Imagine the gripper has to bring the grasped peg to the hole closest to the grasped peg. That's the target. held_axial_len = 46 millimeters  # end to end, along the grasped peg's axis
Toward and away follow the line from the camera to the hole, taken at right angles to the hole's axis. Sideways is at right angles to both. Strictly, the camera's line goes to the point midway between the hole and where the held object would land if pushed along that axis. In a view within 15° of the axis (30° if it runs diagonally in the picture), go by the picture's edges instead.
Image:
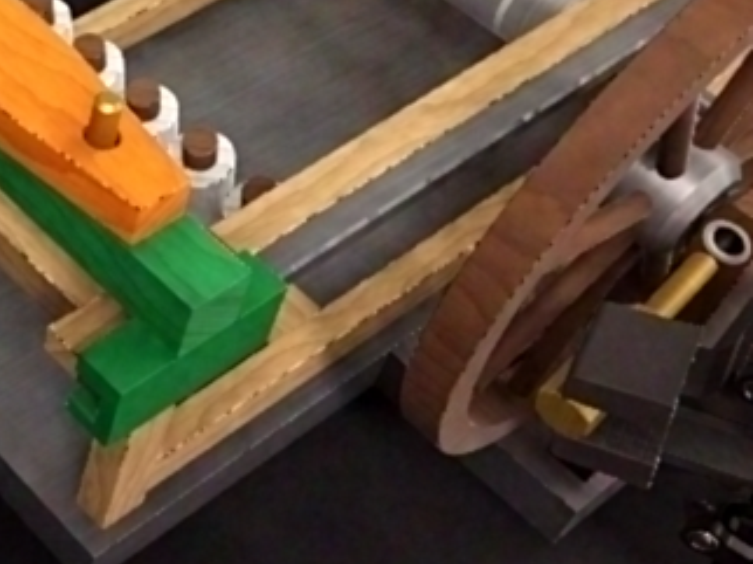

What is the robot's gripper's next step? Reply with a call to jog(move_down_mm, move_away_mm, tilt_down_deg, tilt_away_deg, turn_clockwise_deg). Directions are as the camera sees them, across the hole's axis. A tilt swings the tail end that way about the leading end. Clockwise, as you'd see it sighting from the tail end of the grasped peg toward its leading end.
jog(-0.3, 0.3, -7, -5, 0)
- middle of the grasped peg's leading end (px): (706, 260)
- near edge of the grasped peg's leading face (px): (713, 254)
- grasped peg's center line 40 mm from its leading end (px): (580, 393)
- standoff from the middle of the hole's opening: 7 mm
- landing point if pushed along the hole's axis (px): (729, 242)
